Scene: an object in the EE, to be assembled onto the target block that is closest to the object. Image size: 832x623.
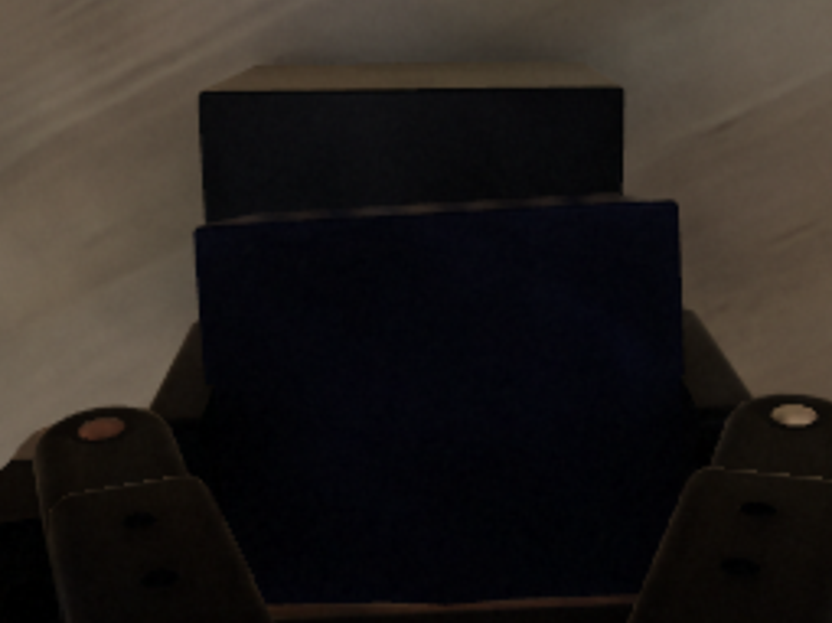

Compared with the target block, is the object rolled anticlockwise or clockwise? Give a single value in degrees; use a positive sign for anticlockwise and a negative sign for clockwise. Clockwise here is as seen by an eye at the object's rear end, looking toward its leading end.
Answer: 2.5
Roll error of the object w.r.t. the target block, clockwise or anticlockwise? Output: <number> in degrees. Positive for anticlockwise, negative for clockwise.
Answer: 2.5
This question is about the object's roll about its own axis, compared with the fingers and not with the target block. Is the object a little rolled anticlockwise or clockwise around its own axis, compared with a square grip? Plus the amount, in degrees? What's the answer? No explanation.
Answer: 1.9° anticlockwise
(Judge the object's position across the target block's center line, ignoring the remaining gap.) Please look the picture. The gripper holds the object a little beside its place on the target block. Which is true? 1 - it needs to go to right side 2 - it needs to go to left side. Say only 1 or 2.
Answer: 2
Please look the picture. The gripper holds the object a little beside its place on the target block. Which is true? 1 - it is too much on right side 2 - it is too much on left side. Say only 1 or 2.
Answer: 1
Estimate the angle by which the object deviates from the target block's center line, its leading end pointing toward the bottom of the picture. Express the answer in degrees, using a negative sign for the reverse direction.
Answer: 7.5
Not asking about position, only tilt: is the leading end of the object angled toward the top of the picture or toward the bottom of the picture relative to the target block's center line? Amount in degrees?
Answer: 7.5° down
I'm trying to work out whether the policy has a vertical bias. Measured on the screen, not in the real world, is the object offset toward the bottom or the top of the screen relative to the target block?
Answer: Bottom
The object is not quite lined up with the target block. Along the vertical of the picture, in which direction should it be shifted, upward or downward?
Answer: Upward
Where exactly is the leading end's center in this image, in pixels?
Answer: (446, 380)
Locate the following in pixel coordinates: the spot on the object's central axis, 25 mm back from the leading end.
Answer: (446, 412)
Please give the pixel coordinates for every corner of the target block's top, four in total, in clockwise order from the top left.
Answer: (193, 90), (627, 84), (617, 489), (218, 493)
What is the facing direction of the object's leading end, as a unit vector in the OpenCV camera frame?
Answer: [0.00, -0.15, 0.99]
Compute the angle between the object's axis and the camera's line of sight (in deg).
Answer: 8.7
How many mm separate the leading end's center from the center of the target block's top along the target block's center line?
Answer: Can't tell exactly when looking along the axis: probably 20 to 43 mm. A look from the side would help.
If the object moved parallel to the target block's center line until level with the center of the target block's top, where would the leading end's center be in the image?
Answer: (447, 328)
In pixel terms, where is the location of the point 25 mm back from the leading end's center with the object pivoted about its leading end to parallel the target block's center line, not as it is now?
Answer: (445, 438)
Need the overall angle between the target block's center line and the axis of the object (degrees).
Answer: 7.6
